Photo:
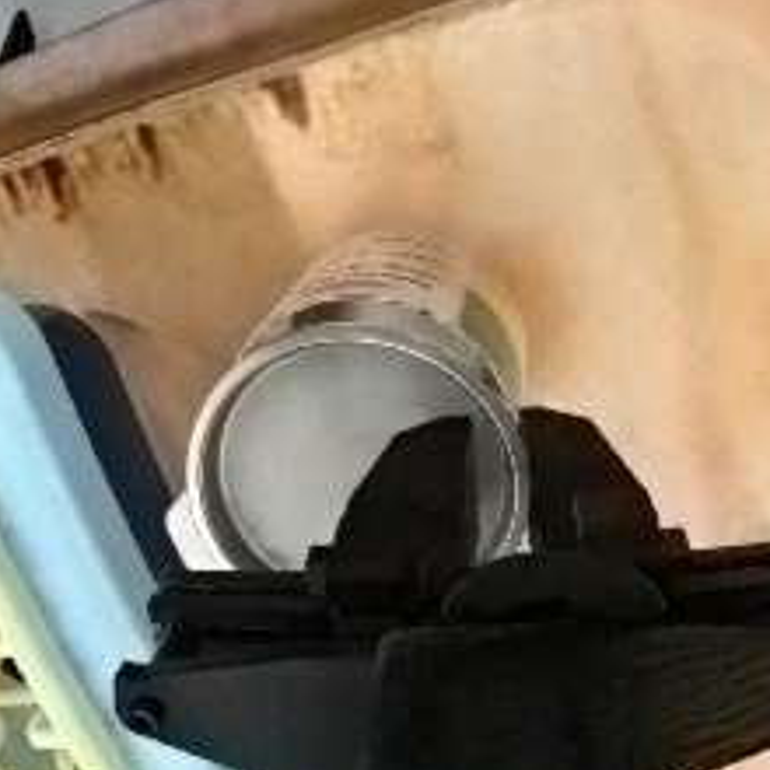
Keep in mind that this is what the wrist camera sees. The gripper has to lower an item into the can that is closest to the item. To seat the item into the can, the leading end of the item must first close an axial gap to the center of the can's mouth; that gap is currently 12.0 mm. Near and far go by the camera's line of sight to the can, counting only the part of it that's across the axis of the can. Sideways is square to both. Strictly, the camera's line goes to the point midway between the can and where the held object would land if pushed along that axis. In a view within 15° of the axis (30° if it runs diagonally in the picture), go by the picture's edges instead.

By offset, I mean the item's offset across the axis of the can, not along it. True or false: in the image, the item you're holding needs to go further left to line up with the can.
True
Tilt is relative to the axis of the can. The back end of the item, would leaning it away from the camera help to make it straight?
Yes
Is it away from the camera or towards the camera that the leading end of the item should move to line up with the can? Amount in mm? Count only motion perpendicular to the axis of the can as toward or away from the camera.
1 mm towards
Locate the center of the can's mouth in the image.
[365, 438]
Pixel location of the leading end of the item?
[360, 474]
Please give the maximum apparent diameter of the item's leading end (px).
293
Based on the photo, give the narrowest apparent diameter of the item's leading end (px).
263
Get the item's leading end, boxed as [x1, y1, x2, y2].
[217, 334, 508, 600]
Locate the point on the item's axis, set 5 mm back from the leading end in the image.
[357, 484]
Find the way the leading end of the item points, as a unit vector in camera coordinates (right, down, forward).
[0.08, -0.12, 0.99]
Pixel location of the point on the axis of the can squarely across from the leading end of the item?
[353, 466]
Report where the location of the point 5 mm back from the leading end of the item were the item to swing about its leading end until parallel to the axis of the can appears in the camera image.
[355, 486]
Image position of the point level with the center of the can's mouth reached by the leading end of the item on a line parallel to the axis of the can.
[371, 446]
